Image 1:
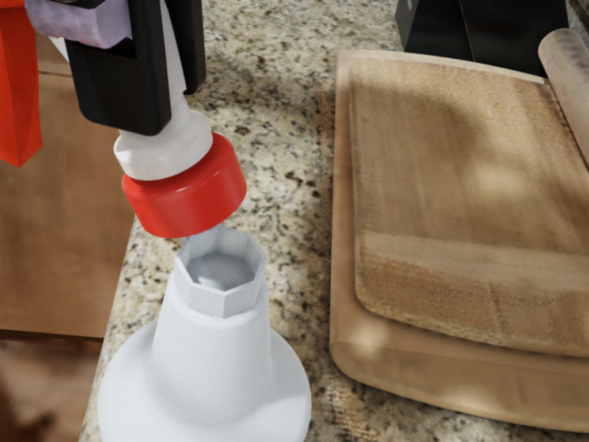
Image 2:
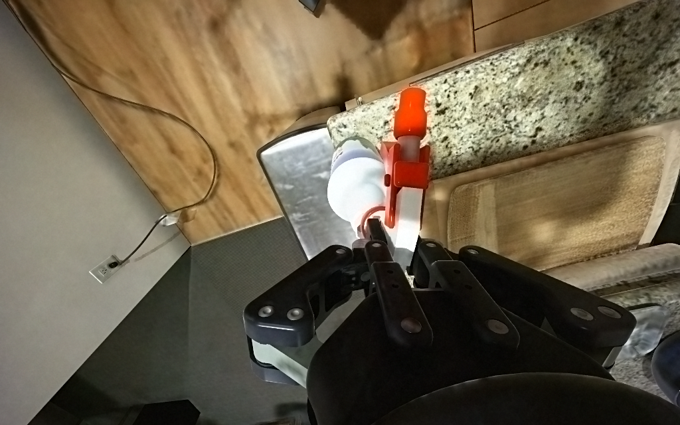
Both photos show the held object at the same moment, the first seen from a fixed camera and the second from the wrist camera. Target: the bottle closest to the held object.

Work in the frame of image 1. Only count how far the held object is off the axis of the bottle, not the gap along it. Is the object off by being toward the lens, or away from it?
Away from the lens, 10.7 mm.

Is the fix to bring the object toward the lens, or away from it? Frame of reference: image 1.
Toward the lens, 10.7 mm.

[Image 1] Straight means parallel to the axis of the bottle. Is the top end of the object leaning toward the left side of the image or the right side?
Left side

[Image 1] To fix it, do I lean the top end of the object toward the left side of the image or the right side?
Right side

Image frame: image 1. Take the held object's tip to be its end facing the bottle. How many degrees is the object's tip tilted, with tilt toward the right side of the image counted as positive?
22°

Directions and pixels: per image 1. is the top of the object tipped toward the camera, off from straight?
no

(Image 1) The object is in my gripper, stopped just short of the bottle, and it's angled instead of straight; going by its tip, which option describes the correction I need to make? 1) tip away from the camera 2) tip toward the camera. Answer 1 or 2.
1

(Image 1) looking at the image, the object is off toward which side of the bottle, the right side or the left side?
the left side
